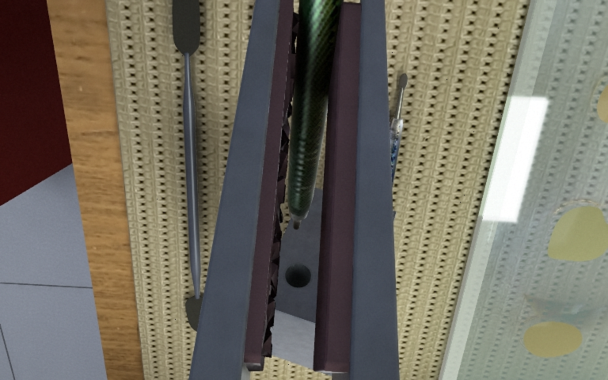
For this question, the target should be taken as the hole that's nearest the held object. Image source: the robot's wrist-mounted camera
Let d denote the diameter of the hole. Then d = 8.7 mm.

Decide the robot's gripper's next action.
Shift the held object 1.5 mm right and 2.0 mm to the far side. Then push it straight in.
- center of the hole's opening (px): [298, 275]
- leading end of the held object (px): [296, 227]
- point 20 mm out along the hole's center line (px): [300, 246]
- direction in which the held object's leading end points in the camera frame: [-0.06, 0.57, 0.82]
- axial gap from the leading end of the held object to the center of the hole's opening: 34.0 mm
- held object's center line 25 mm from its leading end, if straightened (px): [299, 172]
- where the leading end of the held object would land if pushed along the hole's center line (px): [293, 281]
